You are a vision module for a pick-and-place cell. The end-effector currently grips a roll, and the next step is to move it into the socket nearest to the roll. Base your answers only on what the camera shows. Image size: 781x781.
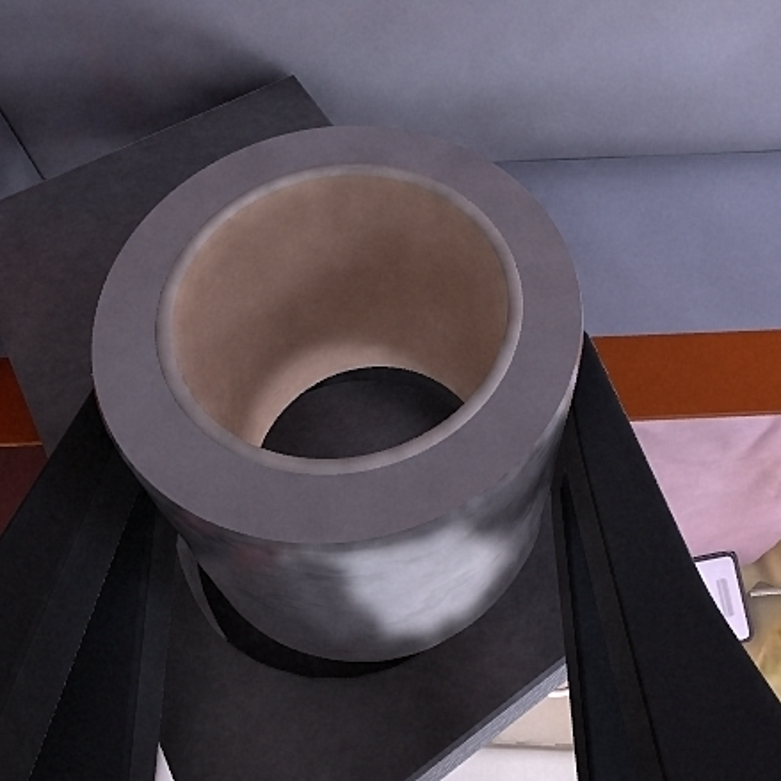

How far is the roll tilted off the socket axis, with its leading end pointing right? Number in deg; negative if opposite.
-1
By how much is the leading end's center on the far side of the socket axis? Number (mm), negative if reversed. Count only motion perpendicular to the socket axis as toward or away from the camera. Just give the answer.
-7
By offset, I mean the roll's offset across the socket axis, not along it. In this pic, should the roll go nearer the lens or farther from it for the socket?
Farther
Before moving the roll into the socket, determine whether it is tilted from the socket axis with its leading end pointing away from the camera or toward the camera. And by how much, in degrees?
0°
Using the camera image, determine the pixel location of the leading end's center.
(373,473)
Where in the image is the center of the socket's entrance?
(346,492)
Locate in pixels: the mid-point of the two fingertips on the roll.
(362,351)
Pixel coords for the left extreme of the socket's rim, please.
(177,549)
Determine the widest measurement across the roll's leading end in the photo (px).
355
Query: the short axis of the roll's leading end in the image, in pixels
330
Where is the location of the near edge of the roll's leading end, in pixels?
(424,653)
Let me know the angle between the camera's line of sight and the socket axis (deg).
21
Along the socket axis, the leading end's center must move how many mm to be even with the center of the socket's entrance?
21 mm
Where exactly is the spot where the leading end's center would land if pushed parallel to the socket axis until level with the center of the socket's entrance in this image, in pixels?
(385,525)
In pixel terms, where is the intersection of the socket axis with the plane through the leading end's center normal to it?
(329,437)
